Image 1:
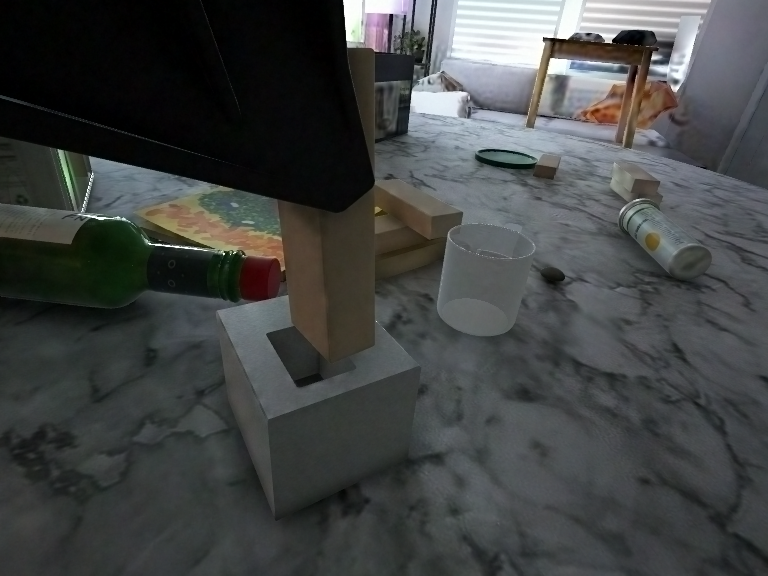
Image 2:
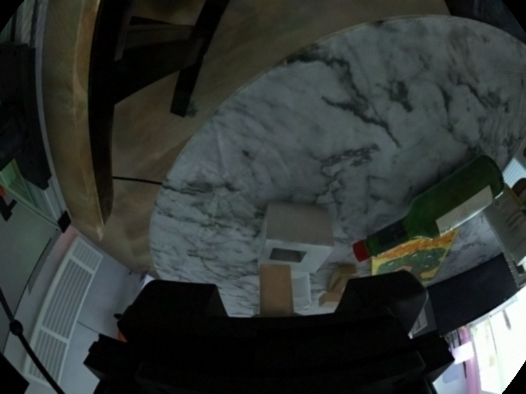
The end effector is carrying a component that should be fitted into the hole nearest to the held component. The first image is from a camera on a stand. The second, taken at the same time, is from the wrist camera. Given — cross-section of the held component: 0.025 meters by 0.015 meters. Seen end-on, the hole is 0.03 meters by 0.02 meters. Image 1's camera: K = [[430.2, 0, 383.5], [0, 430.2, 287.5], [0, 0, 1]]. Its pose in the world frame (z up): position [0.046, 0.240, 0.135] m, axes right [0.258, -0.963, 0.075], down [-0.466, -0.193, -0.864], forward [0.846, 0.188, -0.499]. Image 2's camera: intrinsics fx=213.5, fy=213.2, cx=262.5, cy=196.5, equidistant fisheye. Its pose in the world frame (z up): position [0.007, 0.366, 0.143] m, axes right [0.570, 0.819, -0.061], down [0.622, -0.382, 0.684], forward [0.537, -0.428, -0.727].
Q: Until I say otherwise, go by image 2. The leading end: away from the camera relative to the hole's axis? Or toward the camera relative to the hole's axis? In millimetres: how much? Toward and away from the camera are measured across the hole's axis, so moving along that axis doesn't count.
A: 0.4 mm away
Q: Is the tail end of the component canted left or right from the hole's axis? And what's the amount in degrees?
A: 3.1 deg right
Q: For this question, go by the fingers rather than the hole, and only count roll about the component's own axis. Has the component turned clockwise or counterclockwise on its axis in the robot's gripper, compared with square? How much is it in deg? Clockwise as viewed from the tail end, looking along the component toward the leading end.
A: 7.1 deg clockwise
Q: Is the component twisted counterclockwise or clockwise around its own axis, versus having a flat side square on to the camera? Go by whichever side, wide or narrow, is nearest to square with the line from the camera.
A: clockwise
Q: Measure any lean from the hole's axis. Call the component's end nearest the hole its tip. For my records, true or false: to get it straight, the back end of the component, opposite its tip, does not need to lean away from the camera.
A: False
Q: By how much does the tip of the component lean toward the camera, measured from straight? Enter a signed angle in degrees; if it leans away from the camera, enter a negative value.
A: -2.3°
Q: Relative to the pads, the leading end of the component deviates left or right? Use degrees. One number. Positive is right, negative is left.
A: 0.3
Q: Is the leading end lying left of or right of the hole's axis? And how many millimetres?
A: 11.0 mm left
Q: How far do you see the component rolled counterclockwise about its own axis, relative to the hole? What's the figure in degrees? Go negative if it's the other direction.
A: 4.5
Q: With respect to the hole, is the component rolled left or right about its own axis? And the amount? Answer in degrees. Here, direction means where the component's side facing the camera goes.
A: 4.5 deg left
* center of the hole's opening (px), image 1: [309, 350]
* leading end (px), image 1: [331, 334]
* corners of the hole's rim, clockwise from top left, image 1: [265, 333], [319, 319], [357, 368], [297, 388]
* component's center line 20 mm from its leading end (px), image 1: [328, 275]
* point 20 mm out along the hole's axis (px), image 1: [308, 298]
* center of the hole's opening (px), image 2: [287, 255]
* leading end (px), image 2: [274, 268]
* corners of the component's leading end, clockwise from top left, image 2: [260, 263], [290, 264], [287, 272], [259, 271]
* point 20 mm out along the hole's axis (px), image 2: [287, 275]
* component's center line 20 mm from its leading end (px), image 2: [275, 289]
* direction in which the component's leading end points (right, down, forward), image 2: [0.01, -0.65, 0.76]
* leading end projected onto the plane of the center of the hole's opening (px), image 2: [275, 255]
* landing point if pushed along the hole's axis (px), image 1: [331, 367]
